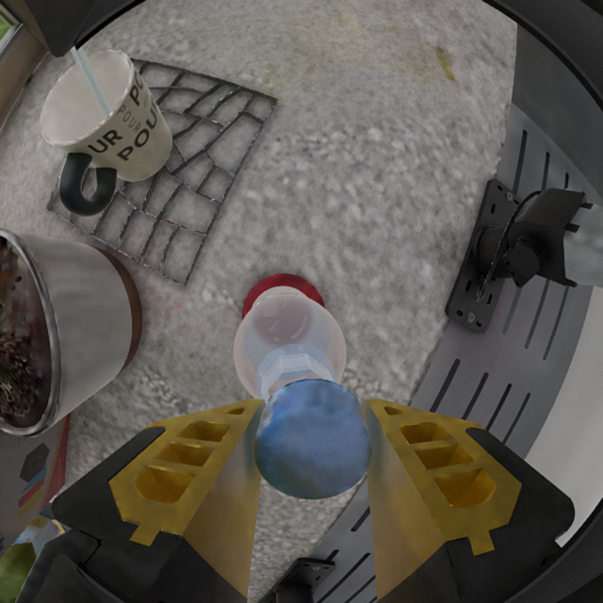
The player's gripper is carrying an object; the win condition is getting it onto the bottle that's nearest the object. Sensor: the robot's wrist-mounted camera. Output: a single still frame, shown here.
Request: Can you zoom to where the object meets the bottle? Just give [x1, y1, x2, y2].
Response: [200, 310, 390, 500]
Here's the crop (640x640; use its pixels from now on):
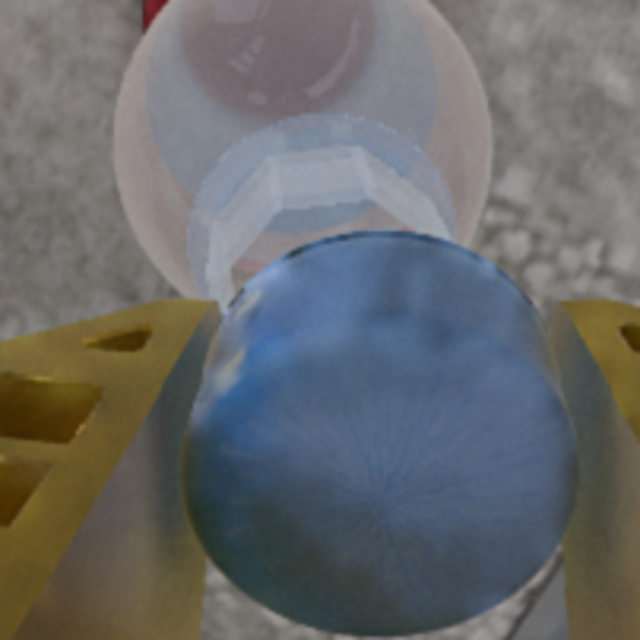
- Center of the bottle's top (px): x=336, y=309
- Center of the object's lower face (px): x=381, y=387
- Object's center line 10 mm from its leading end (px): x=380, y=442
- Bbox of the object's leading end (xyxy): [207, 225, 555, 526]
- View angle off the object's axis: 28°
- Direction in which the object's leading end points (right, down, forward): [0.04, -0.07, 1.00]
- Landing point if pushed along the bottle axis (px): x=368, y=340
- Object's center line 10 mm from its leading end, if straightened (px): x=396, y=443

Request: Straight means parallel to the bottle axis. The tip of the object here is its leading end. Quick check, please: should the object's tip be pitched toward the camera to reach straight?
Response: Yes

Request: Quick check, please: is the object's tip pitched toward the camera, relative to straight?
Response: No

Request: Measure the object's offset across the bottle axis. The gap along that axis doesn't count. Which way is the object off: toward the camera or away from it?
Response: Away from the camera, 4.2 mm.

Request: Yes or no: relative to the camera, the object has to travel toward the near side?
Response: Yes
